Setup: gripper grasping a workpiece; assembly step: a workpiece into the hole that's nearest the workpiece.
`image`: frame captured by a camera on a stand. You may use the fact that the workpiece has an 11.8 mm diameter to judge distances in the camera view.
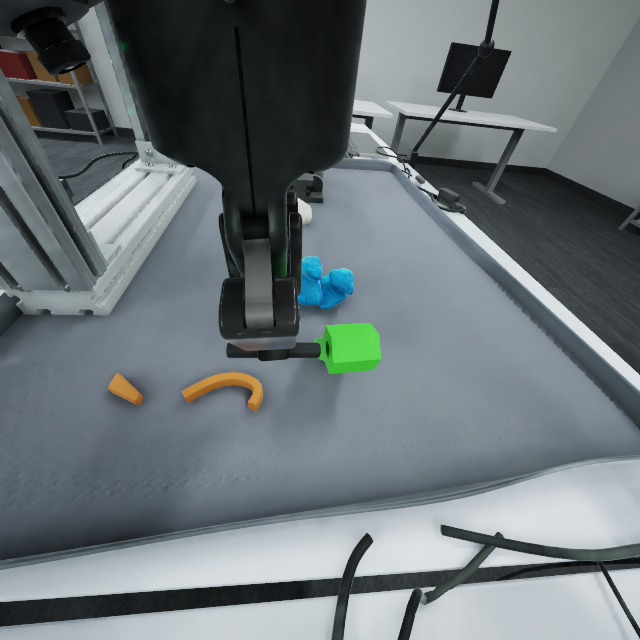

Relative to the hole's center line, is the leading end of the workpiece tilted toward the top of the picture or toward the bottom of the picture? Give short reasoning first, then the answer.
Leading end at (319, 350)
50 mm back along its center line: (252, 349)
If it were straight, that would be at (252, 355)
The difference has a component of 5.1 px toward the top of the picture
At about 1.38 px/mm, that's 5.1 / 1.38 = 3.7 mm
Its back end leans asin(3.7 / 50) = 4° that way, so its leading end points toward the bottom of the picture
Answer: Down

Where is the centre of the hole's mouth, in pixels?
(327, 349)

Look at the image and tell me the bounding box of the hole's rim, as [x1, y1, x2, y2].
[325, 340, 329, 358]

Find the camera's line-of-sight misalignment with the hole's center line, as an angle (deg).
78

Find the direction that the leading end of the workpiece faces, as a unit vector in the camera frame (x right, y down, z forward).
[0.98, 0.03, 0.20]

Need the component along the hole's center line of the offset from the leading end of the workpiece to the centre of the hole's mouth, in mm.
6.9

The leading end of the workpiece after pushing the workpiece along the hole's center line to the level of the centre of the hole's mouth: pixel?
(328, 349)
